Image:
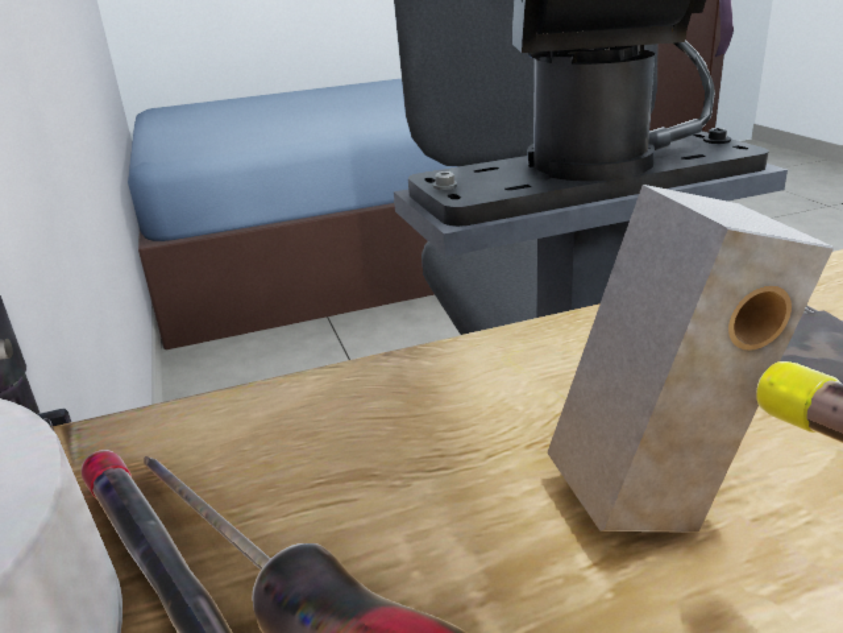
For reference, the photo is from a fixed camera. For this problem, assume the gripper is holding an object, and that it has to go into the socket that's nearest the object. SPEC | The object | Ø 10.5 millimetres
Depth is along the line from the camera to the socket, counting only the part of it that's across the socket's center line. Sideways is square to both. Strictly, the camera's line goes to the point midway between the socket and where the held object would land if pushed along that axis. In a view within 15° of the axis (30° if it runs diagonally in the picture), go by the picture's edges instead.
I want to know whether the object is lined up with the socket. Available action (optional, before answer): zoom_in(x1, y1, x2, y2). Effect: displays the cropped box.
zoom_in(620, 240, 840, 460)
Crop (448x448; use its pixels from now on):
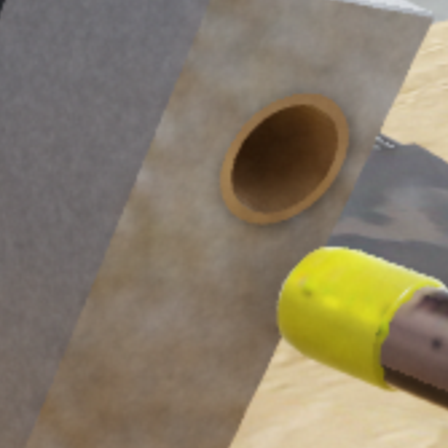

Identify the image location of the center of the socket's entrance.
(284, 160)

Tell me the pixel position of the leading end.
(305, 294)

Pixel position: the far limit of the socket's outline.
(319, 185)

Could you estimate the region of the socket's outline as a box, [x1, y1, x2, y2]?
[231, 104, 337, 213]

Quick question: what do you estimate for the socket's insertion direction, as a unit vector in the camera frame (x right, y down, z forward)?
[-0.25, -0.42, 0.87]

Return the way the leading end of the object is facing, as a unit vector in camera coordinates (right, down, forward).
[-0.46, -0.26, 0.85]

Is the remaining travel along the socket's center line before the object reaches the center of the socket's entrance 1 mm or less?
no

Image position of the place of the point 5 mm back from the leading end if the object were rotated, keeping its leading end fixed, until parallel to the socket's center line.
(343, 323)

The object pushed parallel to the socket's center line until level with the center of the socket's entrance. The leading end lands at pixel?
(221, 230)

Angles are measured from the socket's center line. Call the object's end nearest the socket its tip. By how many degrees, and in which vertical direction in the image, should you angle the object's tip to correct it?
14° up

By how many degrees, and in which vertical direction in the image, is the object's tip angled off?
14° down

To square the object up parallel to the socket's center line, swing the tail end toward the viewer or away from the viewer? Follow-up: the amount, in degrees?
toward, 6°

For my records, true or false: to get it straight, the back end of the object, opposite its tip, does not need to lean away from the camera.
True

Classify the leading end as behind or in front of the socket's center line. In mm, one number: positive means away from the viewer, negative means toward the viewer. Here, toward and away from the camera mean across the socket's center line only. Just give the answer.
-0.5

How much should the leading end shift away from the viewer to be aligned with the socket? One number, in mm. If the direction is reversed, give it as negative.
0.5
